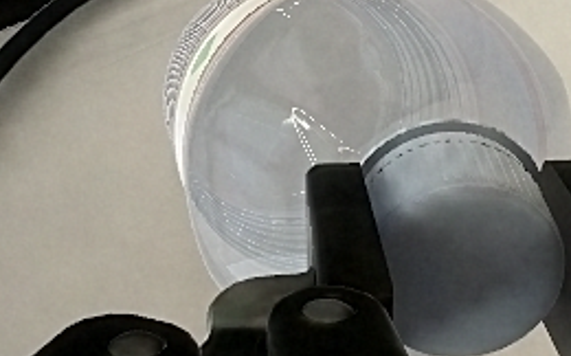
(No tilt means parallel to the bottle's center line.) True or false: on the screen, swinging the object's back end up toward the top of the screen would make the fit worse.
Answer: False

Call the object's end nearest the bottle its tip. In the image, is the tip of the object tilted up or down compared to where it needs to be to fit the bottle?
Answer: up

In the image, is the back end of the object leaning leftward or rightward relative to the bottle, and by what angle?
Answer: Leftward, 4°

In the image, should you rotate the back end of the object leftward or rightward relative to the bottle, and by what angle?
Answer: Rightward, 4°
